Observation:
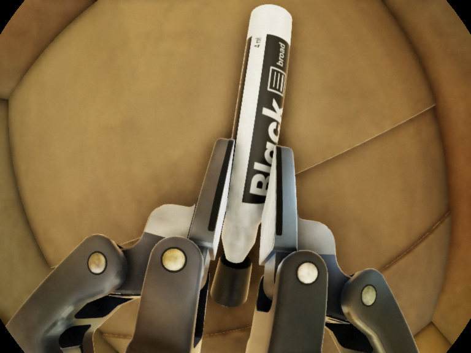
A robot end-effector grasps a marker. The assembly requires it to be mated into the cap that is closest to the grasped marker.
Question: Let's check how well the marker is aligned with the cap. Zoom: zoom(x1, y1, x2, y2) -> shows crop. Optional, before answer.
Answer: zoom(150, 140, 310, 300)
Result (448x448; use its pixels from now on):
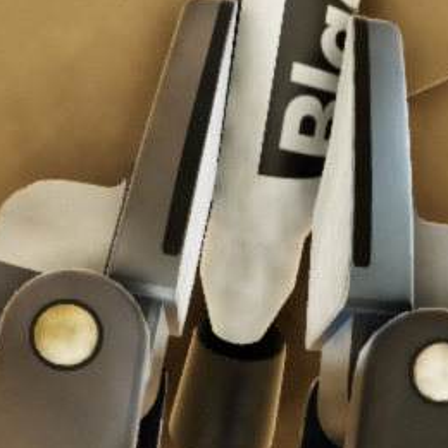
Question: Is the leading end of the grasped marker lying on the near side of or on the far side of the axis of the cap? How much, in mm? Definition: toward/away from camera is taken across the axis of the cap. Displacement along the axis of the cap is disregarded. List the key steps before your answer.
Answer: Leading end at [237, 329], cap at [240, 337]
Gap along the axis ≈ 2.9 mm
Pushed straight in, it lands at [234, 344]
Its miss has a component of 8.4 px to the near side
Scale that way ≈ 3.21 px/mm
Offset = 8.4 / 3.21 = 2.6 mm
So: 2.6 mm to the near side
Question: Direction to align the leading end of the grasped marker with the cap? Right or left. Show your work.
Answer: Leading end at [237, 329], cap at [240, 337]
Gap along the axis ≈ 2.9 mm
Pushed straight in, it lands at [234, 344]
Its miss has a component of 4.4 px left
Scale that way ≈ 6.18 px/mm
Offset = 4.4 / 6.18 = 0.7 mm
So: Right
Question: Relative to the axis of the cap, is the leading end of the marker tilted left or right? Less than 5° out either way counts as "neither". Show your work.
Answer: Leading end at [237, 329]
50 mm back along its center line: [292, 8]
If it were straight, that would be at [295, 9]
The difference has a component of 3.4 px left
At about 7.32 px/mm, that's 3.4 / 7.32 = 0.5 mm
Its rear end leans asin(0.5 / 50) = 1° that way, so its leading end points right
So: neither
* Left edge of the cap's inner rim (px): [196, 328]
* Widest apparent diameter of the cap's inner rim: 89 px
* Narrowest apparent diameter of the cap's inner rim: 46 px
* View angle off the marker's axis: 57°
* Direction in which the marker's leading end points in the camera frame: [-0.15, 0.98, 0.15]
